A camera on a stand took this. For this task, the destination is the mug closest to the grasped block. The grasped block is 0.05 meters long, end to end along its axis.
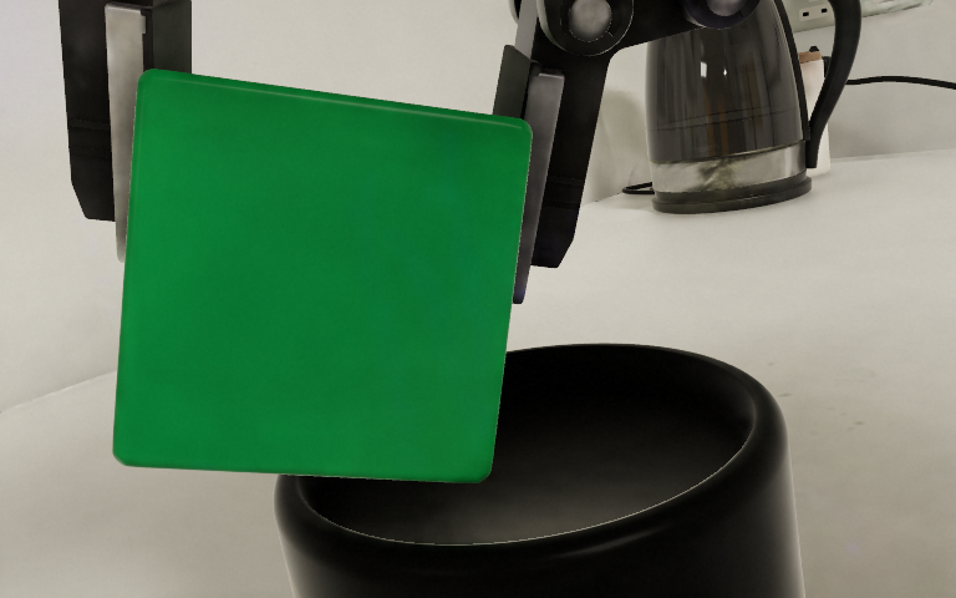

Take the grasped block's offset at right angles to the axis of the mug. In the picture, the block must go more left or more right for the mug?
More right
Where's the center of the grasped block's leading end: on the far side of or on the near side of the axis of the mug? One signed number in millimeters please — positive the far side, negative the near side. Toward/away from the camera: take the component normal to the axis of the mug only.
-5.6
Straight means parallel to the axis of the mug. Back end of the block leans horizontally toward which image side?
Right
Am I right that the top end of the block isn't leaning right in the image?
No
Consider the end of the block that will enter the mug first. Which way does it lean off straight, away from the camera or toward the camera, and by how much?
Toward the camera, 5.2°
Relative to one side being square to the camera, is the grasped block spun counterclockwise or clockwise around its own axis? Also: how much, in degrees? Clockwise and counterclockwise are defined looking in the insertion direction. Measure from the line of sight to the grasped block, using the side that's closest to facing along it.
Counterclockwise, 0.5°
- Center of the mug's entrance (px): [519, 420]
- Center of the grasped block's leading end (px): [311, 426]
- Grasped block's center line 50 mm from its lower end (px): [341, 112]
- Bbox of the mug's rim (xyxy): [298, 346, 753, 541]
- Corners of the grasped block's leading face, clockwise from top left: [177, 381], [441, 399], [491, 488], [107, 470]
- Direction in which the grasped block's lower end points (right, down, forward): [-0.11, 0.99, 0.11]
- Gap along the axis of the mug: 8.9 mm
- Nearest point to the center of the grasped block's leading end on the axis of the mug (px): [511, 373]
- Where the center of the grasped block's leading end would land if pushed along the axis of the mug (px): [323, 476]
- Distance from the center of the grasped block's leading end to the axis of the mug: 34.7 mm
